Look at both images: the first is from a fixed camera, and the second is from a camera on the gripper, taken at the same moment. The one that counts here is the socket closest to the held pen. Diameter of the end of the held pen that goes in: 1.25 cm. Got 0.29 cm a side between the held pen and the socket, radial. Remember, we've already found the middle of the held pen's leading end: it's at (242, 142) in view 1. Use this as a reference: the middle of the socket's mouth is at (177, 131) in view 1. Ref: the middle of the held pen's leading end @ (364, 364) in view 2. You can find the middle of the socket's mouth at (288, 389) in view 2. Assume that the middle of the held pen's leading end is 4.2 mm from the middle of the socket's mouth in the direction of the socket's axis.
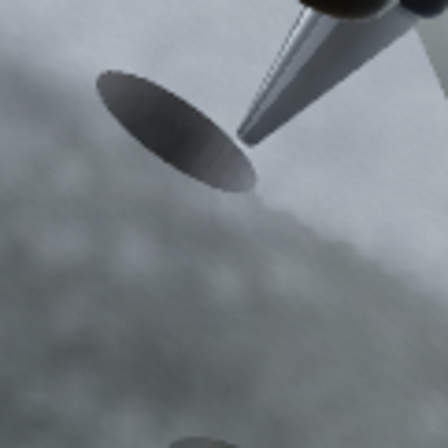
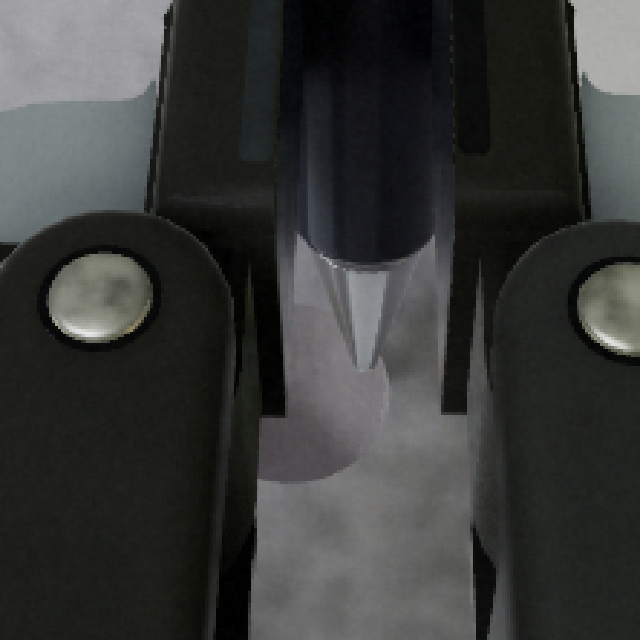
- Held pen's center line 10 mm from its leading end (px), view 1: (313, 60)
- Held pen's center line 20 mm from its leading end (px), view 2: (365, 212)
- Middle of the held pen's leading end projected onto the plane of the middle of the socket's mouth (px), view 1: (217, 177)
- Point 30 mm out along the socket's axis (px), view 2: (277, 200)
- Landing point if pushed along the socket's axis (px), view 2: (364, 387)
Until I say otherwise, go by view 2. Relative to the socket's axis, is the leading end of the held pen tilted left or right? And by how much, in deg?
0.3° left
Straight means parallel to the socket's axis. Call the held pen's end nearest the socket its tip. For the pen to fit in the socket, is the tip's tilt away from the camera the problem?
No
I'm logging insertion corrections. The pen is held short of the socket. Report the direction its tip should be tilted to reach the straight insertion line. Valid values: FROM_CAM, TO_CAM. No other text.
FROM_CAM
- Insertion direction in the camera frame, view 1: [-0.54, 0.76, 0.36]
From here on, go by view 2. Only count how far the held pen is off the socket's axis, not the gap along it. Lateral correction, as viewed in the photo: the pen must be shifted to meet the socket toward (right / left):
Left
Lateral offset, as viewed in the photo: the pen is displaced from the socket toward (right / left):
Right
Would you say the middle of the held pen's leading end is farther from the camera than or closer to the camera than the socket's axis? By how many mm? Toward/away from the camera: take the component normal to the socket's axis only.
0.2 mm farther
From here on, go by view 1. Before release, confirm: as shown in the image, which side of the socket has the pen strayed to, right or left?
Right
